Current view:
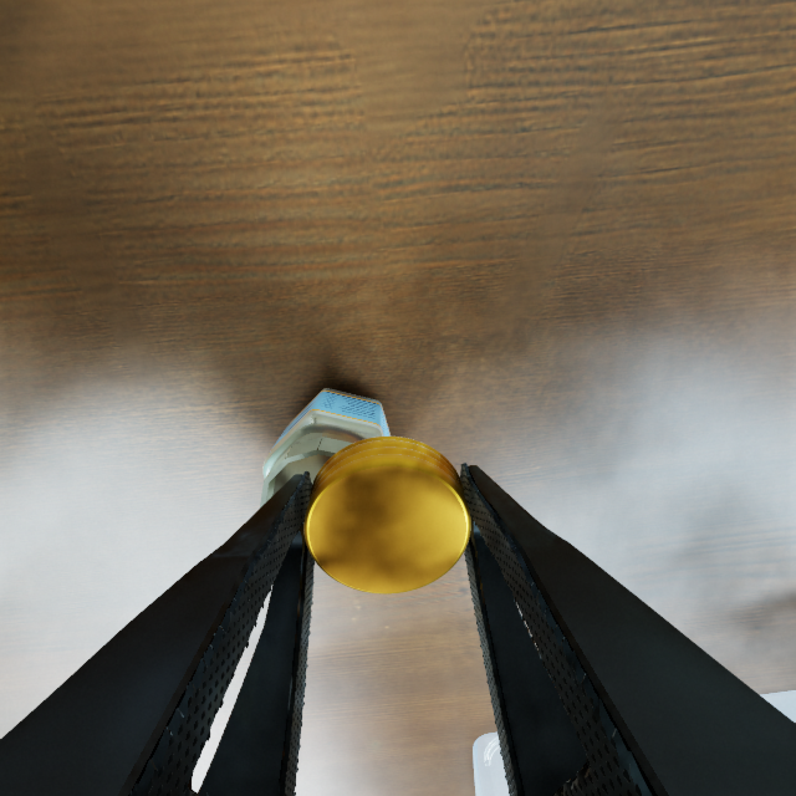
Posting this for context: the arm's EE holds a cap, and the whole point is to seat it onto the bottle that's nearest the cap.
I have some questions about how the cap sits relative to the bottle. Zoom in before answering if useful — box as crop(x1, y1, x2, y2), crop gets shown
crop(200, 260, 650, 710)
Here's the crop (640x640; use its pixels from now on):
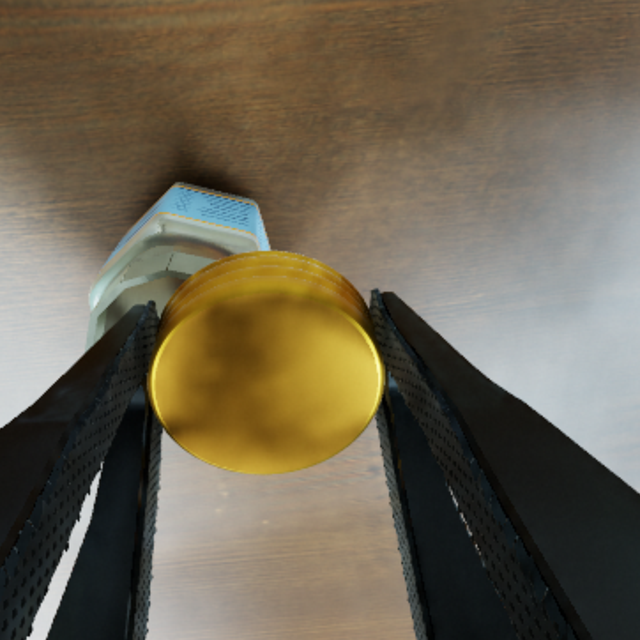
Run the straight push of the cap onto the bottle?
Not yet. Swing the cap's tail end 3 degrees toward the viewer, pivoting on its leading end. Shift the cap 17.3 mm to the left and 6.2 mm away from the viewer. Then push it straight on.
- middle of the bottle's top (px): [175, 350]
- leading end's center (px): [266, 346]
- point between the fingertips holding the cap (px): [265, 325]
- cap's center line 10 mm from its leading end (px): [267, 384]
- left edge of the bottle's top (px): [84, 340]
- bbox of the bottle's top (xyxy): [86, 270, 263, 422]
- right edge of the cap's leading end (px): [372, 357]
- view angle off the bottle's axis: 36 degrees
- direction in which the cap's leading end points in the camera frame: [-0.04, -0.35, 0.93]
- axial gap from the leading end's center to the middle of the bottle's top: 4.3 mm
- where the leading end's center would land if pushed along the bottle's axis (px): [266, 333]
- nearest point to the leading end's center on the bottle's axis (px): [171, 364]
